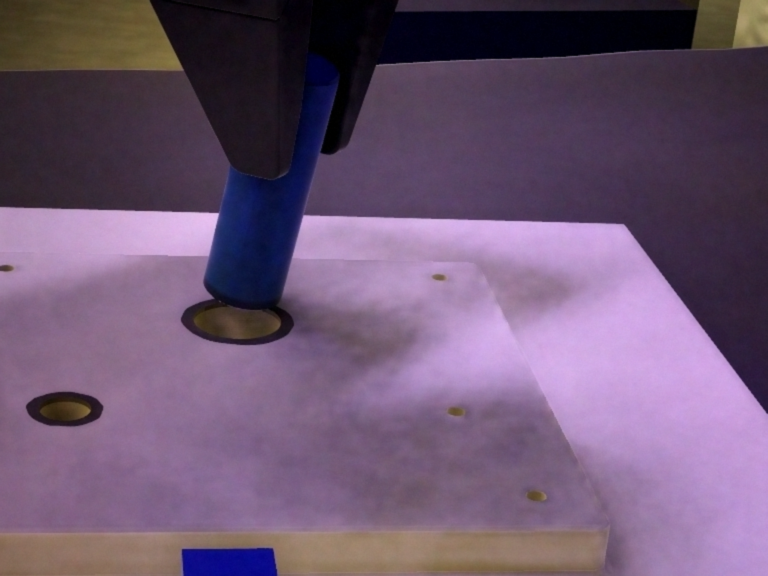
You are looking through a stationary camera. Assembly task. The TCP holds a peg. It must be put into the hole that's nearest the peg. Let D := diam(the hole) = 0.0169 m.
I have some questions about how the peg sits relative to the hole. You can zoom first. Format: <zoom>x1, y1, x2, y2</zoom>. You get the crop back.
<zoom>120, 120, 380, 380</zoom>
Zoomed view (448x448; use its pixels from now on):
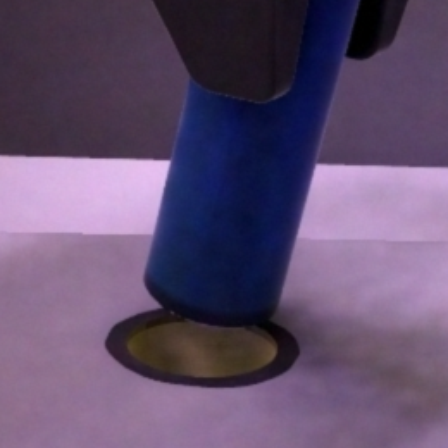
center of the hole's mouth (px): [202, 345]
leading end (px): [210, 293]
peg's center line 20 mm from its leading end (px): [247, 143]
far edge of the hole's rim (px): [204, 314]
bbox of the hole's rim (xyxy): [127, 314, 276, 376]
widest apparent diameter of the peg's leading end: 139 px
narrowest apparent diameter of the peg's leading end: 70 px
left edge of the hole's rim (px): [126, 340]
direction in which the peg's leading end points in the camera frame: [-0.25, 0.84, 0.48]
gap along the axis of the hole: 3 mm
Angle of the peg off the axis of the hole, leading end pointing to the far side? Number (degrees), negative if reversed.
7
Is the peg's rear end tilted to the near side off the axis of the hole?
yes
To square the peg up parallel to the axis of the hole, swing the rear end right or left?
left
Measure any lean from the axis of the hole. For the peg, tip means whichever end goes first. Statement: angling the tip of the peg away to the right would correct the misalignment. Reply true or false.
true
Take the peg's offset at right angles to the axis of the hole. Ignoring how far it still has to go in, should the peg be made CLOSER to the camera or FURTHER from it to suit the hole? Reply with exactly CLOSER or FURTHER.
CLOSER
